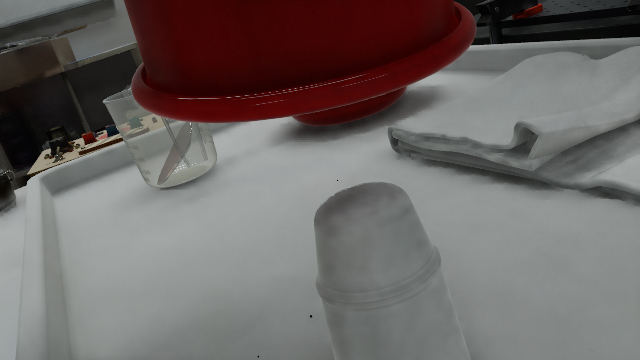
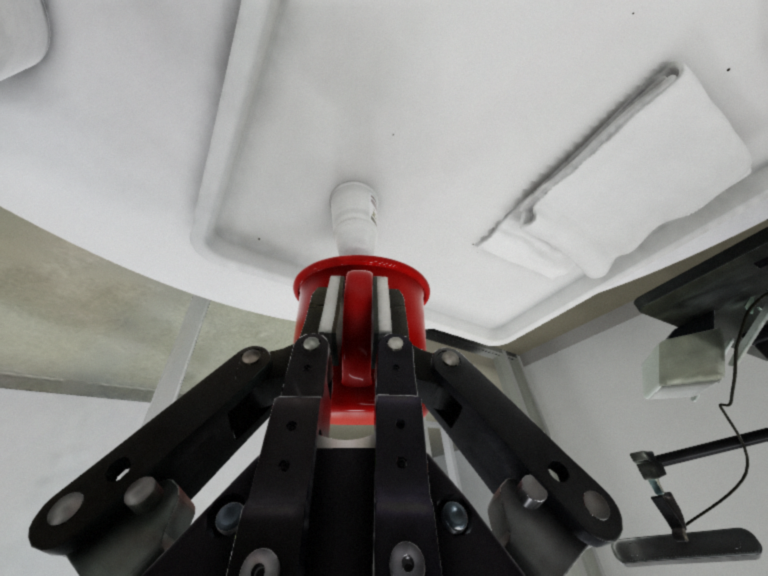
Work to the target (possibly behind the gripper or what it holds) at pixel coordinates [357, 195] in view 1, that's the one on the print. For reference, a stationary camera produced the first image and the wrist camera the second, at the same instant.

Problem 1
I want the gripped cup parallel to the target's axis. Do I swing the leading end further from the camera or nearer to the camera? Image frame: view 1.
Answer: Nearer
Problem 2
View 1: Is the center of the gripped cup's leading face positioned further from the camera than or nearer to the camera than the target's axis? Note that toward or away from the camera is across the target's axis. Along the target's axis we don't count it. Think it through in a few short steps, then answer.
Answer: View 1: leading end at (303, 57), target at (357, 195)
View 2: leading end at (362, 291), target at (356, 256)
Let g be the gap along the axis, d the offset away from view 1's camera, and s the offset to the right in view 1
s ≈ -3.9 mm
In view 1 it looks 40.2 mm out along the axis: 0.93 g + 0.36 d = 40.2
In view 2 it looks 3.2 mm across the axis (right is positive): 0.81 d + 0.59 s = 3.2
Solving: g = 40.6 mm, d = 6.8 mm
Answer: Further
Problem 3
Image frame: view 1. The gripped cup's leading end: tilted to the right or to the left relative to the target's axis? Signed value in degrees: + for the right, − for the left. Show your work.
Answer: Leading end at (303, 57)
10 mm back along its center line: (296, 21)
If it were straight, that would be at (292, 21)
The difference has a component of 3.5 px to the right
At about 3.76 px/mm, that's 3.5 / 3.76 = 0.9 mm
Its tail end leans asin(0.9 / 10) = 5° that way, so its leading end points to the left
Answer: -5
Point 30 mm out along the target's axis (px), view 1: (328, 94)
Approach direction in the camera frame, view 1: [0.27, 0.91, 0.32]
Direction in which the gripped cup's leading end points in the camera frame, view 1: [0.17, 0.87, 0.46]
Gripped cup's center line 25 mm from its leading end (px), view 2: (361, 325)
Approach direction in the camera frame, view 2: [-0.08, -0.78, 0.62]
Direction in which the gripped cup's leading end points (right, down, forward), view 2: [0.00, -0.87, 0.49]
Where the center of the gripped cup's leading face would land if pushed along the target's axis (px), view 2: (360, 250)
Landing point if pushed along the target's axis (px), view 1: (342, 191)
